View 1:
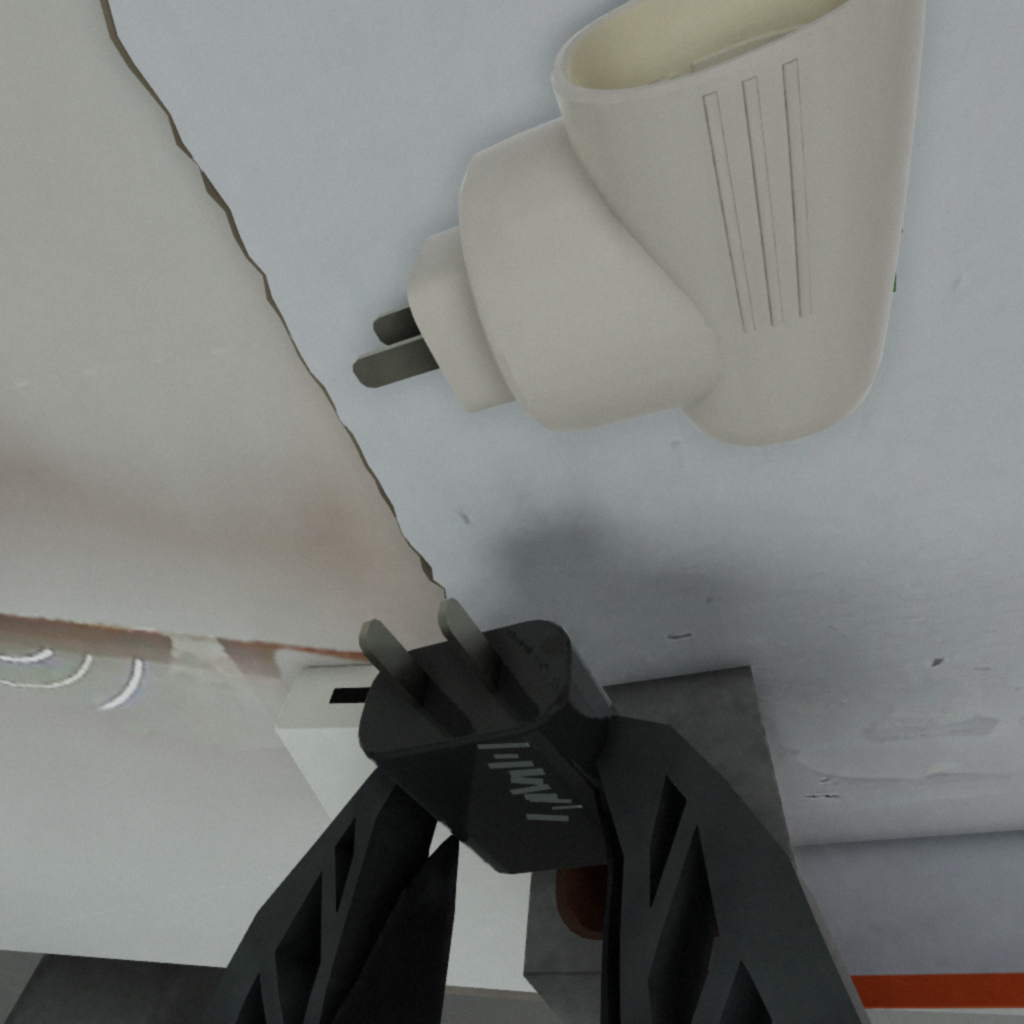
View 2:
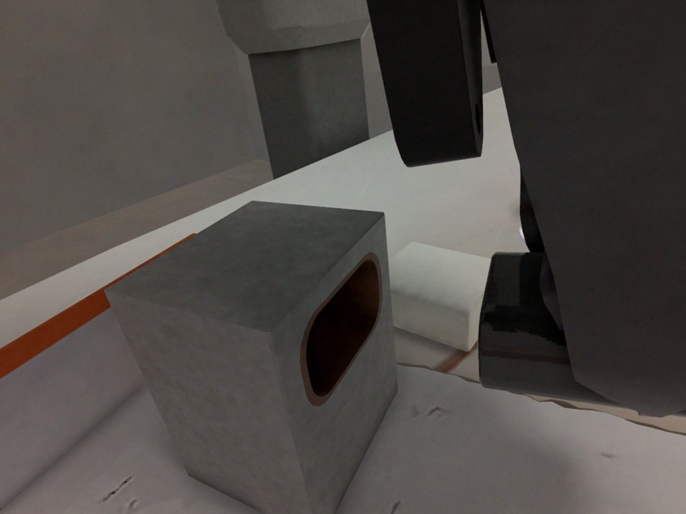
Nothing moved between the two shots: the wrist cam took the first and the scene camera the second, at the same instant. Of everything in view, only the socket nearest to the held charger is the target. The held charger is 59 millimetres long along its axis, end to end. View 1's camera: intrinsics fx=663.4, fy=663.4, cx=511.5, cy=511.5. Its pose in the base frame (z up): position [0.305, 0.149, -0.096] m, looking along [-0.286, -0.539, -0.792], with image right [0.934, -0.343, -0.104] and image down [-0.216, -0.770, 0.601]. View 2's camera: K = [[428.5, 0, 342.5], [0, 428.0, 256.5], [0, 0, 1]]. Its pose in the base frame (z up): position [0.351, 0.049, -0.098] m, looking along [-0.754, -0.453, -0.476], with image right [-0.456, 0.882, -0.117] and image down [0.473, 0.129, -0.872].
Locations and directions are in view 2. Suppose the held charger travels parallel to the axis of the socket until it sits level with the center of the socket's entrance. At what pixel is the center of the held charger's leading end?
(361, 291)
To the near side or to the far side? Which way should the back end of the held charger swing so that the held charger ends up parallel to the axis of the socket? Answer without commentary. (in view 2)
near side
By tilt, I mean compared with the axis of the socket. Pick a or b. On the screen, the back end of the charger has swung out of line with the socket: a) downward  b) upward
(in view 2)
b
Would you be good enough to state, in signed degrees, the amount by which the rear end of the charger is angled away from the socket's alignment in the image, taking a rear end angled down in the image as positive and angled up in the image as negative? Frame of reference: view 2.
-6°
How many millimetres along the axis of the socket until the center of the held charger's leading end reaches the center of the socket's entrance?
32 mm
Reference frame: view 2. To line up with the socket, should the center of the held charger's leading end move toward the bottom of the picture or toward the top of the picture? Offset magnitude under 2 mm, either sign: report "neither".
down
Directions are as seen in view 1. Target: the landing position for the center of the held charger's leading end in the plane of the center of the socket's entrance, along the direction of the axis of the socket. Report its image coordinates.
(613, 893)
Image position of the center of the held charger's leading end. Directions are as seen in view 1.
(568, 813)
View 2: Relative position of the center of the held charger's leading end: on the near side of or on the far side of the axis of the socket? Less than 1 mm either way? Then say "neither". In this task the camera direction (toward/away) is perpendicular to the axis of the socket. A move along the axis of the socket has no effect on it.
far side
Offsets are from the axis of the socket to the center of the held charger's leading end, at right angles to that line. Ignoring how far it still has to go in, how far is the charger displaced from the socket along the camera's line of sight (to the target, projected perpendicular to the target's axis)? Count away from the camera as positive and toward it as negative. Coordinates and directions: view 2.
+4 mm
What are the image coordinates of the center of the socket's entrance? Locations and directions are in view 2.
(348, 323)
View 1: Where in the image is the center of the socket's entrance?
(654, 870)
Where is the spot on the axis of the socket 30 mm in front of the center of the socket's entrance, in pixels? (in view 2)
(467, 349)
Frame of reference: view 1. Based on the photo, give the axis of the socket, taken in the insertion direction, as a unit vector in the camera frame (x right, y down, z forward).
[0.34, 0.77, 0.54]
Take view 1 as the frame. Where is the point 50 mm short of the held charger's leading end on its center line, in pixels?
(435, 656)
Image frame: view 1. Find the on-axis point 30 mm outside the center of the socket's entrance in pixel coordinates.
(617, 794)
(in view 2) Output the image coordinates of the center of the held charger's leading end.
(487, 313)
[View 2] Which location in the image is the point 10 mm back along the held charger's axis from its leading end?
(534, 317)
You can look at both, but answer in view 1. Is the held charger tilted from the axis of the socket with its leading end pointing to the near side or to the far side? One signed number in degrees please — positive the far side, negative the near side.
+1
